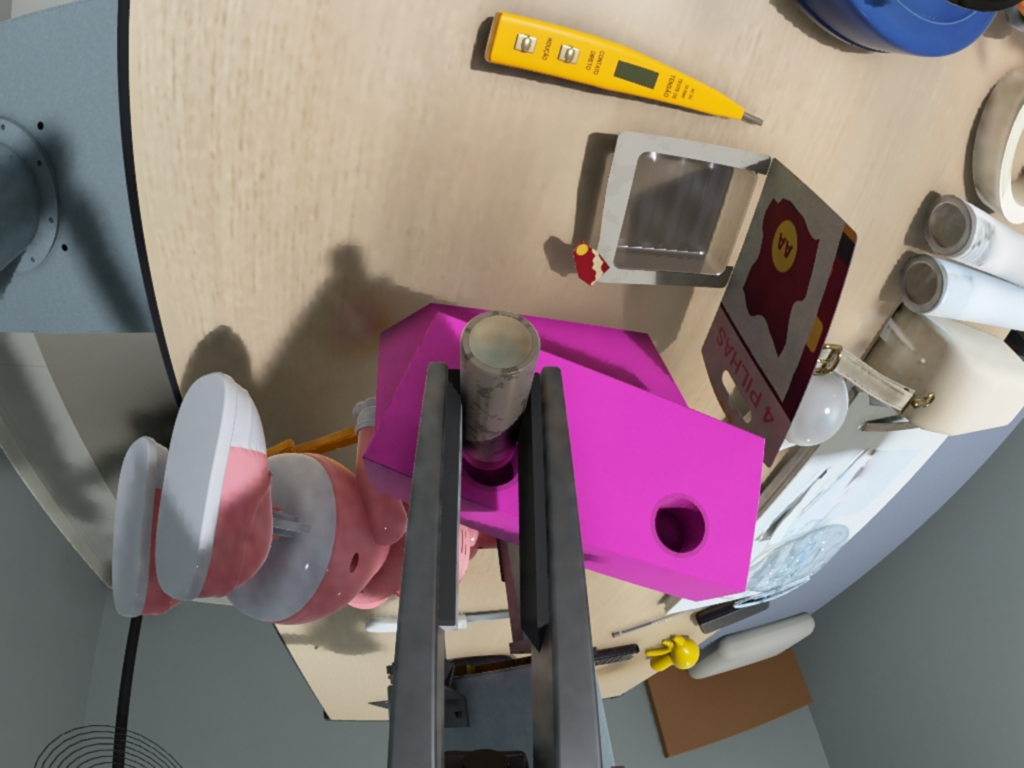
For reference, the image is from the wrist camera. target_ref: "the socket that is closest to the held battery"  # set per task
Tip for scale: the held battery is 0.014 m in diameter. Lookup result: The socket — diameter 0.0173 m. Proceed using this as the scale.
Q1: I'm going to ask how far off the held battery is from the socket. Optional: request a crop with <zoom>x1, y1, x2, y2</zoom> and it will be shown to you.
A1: <zoom>370, 330, 590, 550</zoom>
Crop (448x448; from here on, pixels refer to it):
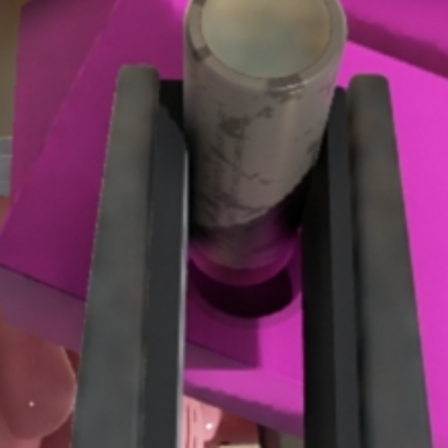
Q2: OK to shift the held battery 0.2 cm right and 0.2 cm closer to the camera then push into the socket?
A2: Not yet. That move goes the wrong way. Tilt the held battery's back end 4° right, pivoting on its leading end. Move the held battery 0.2 cm right and 0.2 cm farther from the camera. Then guide it straight in.
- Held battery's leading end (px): (239, 238)
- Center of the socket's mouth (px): (248, 259)
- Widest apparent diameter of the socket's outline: 124 px
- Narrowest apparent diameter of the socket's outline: 114 px
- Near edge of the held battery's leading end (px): (222, 285)
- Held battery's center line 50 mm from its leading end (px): (265, 23)
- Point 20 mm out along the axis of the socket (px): (268, 204)
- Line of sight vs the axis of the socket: 21°
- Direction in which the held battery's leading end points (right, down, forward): [-0.09, 0.48, 0.87]
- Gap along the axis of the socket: 1.2 cm
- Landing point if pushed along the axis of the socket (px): (229, 268)
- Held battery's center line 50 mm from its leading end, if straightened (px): (309, 30)
